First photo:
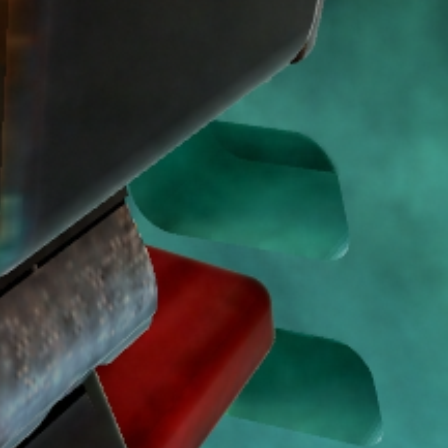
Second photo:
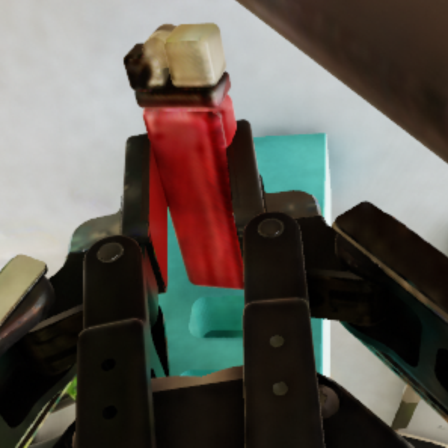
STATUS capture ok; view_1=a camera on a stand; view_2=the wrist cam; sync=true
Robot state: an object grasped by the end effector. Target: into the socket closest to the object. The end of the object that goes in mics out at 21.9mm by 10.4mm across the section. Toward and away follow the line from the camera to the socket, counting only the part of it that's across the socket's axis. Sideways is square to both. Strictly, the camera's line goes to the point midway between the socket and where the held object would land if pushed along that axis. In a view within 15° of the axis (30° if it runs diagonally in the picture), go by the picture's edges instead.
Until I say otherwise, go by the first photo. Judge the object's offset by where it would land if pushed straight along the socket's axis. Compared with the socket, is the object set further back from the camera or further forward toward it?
Further back
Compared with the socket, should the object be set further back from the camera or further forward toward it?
Further forward
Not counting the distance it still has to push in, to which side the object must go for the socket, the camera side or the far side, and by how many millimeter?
To the camera side, 1.7 mm.
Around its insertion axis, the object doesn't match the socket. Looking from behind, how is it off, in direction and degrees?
Clockwise by 10.1°
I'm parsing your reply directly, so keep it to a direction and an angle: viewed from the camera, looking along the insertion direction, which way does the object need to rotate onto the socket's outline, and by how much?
counterclockwise 10.1°
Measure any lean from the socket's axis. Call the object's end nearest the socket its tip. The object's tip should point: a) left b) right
b
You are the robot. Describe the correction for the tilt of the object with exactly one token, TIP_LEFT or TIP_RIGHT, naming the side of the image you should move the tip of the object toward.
TIP_RIGHT
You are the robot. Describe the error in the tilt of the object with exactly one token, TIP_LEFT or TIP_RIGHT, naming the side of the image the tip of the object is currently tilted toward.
TIP_LEFT
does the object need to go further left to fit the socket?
yes
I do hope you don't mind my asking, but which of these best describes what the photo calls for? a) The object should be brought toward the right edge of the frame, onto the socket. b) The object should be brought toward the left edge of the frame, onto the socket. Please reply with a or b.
b
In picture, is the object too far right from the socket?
Yes
